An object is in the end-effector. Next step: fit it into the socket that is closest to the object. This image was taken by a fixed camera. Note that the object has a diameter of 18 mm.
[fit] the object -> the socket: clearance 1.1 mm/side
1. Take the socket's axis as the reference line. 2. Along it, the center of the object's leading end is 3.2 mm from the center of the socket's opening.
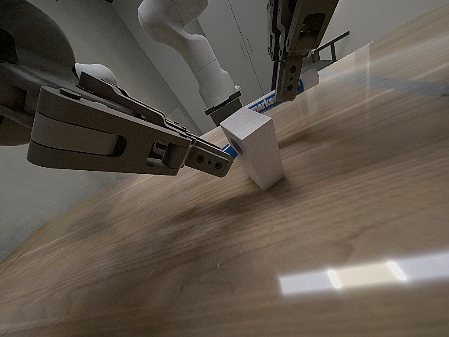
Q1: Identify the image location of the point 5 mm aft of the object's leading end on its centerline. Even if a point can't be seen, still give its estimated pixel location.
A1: (229, 152)
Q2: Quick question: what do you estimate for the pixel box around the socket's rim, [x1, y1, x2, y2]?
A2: [230, 138, 243, 155]
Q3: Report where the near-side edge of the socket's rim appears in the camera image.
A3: (238, 145)
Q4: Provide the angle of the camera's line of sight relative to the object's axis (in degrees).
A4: 83
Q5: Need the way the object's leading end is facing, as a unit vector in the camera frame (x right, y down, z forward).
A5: [0.73, -0.68, -0.01]
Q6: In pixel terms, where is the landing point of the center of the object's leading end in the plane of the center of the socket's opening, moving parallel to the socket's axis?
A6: (235, 147)
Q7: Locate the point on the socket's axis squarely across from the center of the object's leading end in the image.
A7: (234, 149)
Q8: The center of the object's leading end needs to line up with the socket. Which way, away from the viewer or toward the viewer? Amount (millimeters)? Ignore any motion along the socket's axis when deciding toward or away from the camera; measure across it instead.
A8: Hard to tell from this view: somewhere between 20 mm toward and 1 mm toward. A closer look or another angle would help.
